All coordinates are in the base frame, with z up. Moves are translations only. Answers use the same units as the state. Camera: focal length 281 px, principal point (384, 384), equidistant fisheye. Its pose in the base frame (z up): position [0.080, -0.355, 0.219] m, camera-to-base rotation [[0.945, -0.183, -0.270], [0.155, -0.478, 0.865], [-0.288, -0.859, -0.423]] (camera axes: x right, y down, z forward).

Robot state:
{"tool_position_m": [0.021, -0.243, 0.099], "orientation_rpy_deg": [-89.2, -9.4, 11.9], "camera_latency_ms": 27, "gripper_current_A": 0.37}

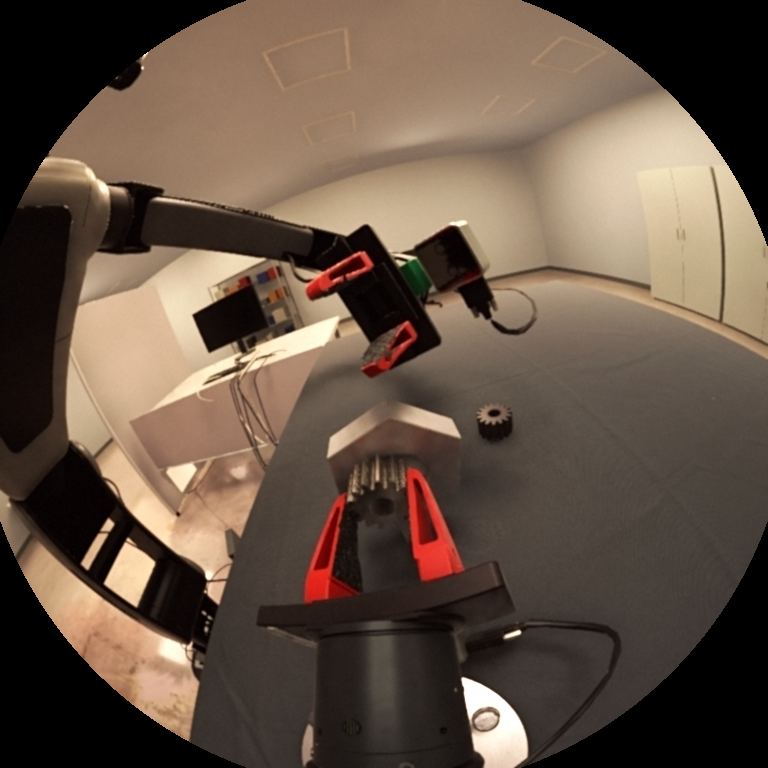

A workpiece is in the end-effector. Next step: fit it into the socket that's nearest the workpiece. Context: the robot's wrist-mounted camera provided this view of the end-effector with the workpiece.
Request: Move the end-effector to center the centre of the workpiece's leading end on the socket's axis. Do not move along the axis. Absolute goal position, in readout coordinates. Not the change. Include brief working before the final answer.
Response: Now at [0.021, -0.243, 0.099]
Move by [0.010, 0.002, -0.006]
x: 0.021 + 0.010 = 0.031
y: -0.243 + 0.002 = -0.241
z: 0.099 - 0.006 = 0.093
Answer: [0.031, -0.241, 0.093]
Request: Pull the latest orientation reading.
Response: [-89.2, -9.4, 11.9]
